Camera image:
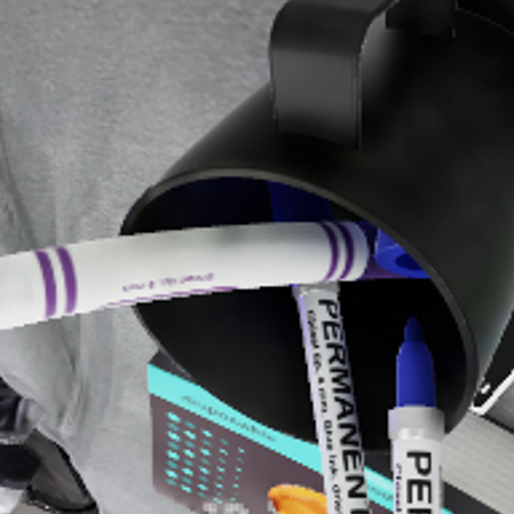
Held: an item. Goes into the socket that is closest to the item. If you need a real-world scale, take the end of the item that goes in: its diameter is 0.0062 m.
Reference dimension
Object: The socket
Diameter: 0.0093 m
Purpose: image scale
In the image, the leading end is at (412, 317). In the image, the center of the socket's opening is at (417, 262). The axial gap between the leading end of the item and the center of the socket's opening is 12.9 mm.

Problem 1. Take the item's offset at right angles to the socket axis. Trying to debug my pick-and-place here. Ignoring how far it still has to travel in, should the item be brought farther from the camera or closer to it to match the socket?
Closer
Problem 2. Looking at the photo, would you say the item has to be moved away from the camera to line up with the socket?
No
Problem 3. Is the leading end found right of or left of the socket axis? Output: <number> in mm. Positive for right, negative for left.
-0.3
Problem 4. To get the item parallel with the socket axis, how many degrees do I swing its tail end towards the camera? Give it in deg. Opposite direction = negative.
-2
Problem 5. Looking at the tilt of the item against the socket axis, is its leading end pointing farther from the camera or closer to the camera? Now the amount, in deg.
2° farther
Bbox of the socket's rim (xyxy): [395, 254, 438, 271]
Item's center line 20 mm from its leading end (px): (415, 400)
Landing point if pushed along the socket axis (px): (415, 266)
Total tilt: 6°
